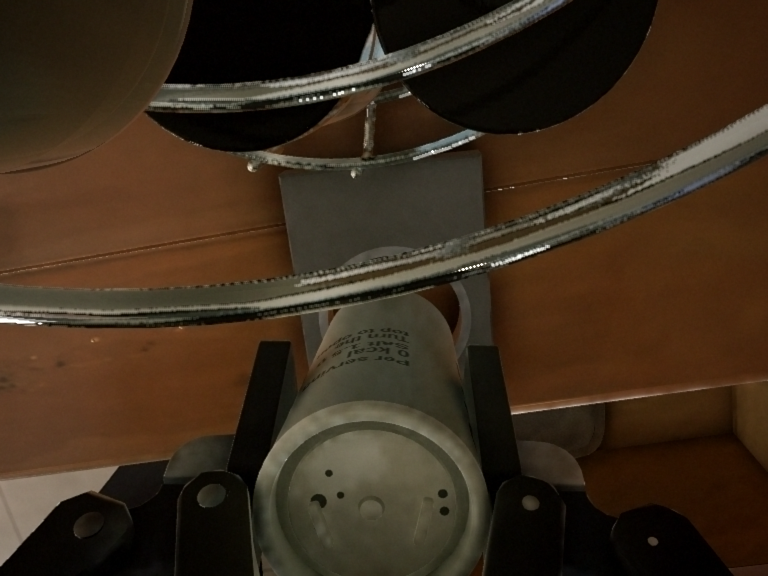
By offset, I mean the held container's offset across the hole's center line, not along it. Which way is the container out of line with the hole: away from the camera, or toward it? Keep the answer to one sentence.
It is out of line away from the camera.

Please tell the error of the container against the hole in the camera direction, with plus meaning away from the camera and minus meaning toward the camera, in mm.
+5.0 mm

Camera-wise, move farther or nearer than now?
Nearer

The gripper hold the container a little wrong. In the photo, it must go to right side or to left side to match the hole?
Right side

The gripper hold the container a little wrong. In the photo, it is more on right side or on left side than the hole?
Left side

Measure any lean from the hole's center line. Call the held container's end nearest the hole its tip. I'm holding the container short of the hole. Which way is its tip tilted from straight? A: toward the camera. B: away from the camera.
B

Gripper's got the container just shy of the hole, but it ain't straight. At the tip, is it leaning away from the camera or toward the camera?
Away
